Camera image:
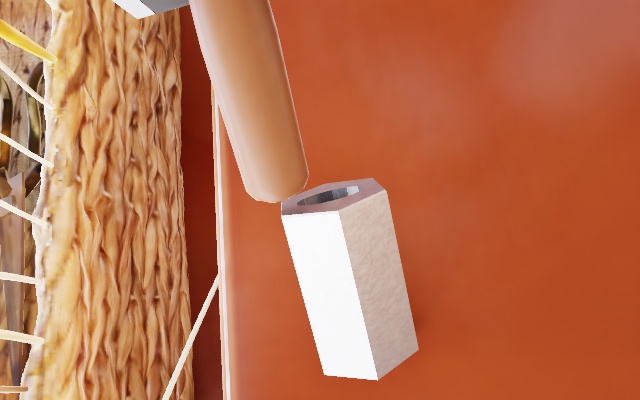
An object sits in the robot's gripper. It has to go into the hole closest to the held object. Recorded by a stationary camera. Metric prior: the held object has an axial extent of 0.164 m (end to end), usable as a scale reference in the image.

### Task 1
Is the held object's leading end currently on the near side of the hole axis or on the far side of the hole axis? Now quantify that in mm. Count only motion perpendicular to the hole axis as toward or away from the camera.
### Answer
5.1 mm to the near side

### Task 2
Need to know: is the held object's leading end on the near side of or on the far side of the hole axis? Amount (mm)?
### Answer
5.1 mm to the near side

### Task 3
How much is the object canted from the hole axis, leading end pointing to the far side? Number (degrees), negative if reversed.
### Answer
0

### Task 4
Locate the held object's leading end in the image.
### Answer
[281, 196]

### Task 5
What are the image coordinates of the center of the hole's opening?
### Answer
[330, 195]

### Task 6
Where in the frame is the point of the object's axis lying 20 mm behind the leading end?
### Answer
[261, 120]

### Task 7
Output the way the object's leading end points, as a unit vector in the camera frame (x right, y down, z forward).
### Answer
[0.23, 0.94, 0.26]

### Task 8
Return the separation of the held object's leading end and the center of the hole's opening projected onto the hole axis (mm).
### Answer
4.3

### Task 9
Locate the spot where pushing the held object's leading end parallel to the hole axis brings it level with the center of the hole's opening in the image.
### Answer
[285, 211]

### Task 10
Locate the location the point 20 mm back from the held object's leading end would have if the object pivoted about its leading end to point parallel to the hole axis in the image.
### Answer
[261, 120]
